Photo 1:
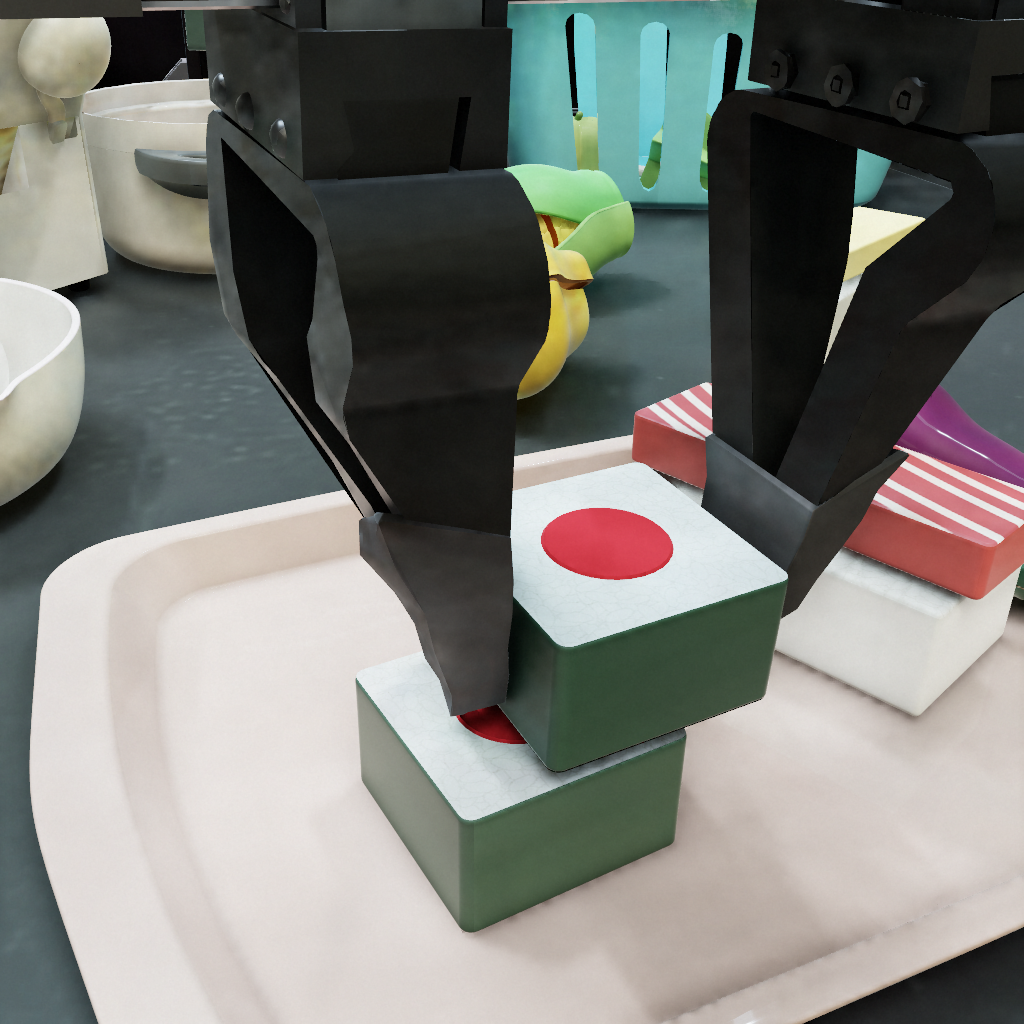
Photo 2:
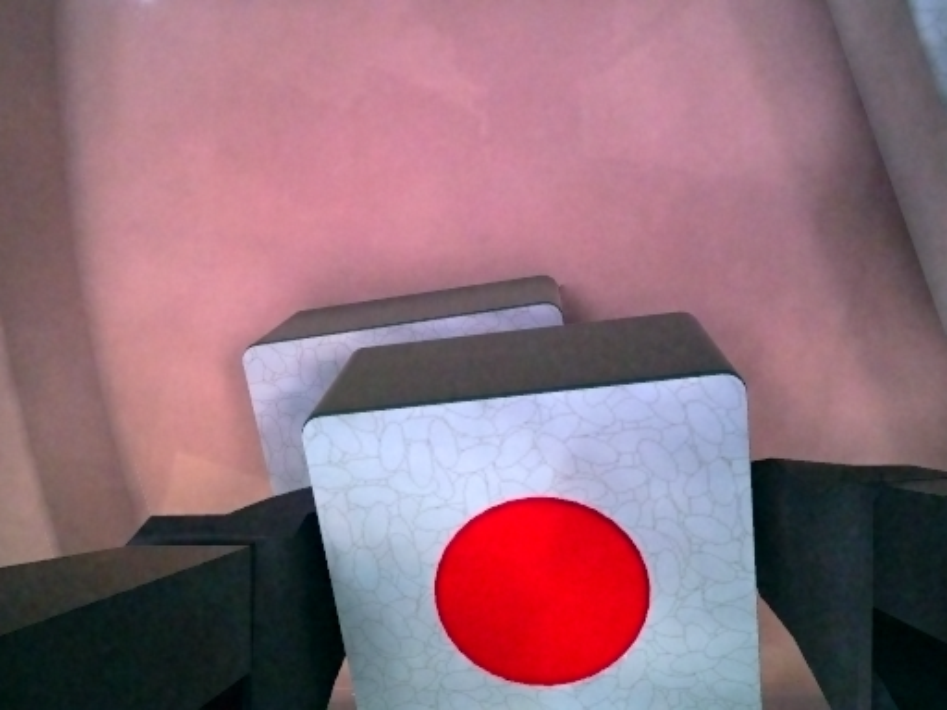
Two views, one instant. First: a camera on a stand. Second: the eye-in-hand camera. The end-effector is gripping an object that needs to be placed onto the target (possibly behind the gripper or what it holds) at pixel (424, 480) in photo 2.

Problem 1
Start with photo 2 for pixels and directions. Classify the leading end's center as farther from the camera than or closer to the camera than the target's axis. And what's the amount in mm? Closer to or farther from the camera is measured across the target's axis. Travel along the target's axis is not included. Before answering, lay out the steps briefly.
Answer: Photo 2: leading end at (538, 488), target at (424, 480)
Photo 1: leading end at (595, 661), target at (515, 700)
Let g be the gap along the axis, d the offset away from photo 2's camera, and s the offset to the right in photo 2
s ≈ 12.8 mm
In photo 2 it looks -2.8 mm out along the axis: 0.39 g + 0.91 d - 0.15 s = -2.8
In photo 1 it looks 6.1 mm out along the axis: 0.79 g - 0.59 d + 0.15 s = 6.1
Solving: g = 3.5 mm, d = -2.5 mm
Answer: 2.5 mm closer

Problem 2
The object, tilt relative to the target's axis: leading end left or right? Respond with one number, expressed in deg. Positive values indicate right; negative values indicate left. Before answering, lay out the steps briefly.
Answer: Leading end at (538, 488)
20 mm back along its center line: (541, 587)
If it were straight, that would be at (540, 577)
The difference has a component of 2.3 px right
At about 11.44 px/mm, that's 2.3 / 11.44 = 0.2 mm
Its tail end leans asin(0.2 / 20) = 1° that way, so its leading end points left
Answer: -1

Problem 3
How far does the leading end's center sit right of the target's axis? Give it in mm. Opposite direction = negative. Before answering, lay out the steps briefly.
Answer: Leading end at (538, 488), target at (424, 480)
Gap along the axis ≈ 3.4 mm
Pushed straight on, it lands at (538, 477)
Its miss has a component of 112.1 px right
Scale that way ≈ 8.74 px/mm
Offset = 112.1 / 8.74 = 12.8 mm
Answer: 12.8

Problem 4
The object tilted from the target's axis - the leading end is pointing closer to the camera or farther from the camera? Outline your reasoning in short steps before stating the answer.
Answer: Leading end at (538, 488)
20 mm back along its center line: (541, 587)
If it were straight, that would be at (540, 577)
The difference has a component of 10.0 px farther from the camera
At about 10.35 px/mm, that's 10.0 / 10.35 = 1.0 mm
Its tail end leans asin(1.0 / 20) = 3° that way, so its leading end points closer to the camera
Answer: closer

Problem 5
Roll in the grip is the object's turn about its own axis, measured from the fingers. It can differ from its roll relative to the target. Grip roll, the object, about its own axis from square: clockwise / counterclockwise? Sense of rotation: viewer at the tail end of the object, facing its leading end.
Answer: counterclockwise

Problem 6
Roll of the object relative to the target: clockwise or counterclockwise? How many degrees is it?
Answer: 2° clockwise

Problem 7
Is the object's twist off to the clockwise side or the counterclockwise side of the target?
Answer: clockwise

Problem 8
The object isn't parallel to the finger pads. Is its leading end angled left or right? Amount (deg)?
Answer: 0°
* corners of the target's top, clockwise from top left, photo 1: (349, 670), (555, 606), (694, 733), (464, 824)
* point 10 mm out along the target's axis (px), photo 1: (517, 644)
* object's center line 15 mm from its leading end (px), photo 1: (603, 578)
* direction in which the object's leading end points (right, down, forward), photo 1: [-0.04, 0.86, 0.51]
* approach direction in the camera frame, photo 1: [-0.02, 0.88, 0.47]
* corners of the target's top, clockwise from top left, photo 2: (234, 346), (563, 299), (605, 608), (302, 641)
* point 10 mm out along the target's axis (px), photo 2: (413, 517)
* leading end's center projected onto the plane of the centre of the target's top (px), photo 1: (594, 679)

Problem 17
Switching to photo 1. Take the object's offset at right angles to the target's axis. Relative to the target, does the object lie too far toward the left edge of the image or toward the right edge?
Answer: It lies too far toward the right edge.

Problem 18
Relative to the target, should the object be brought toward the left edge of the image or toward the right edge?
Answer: It should be brought toward the left edge.
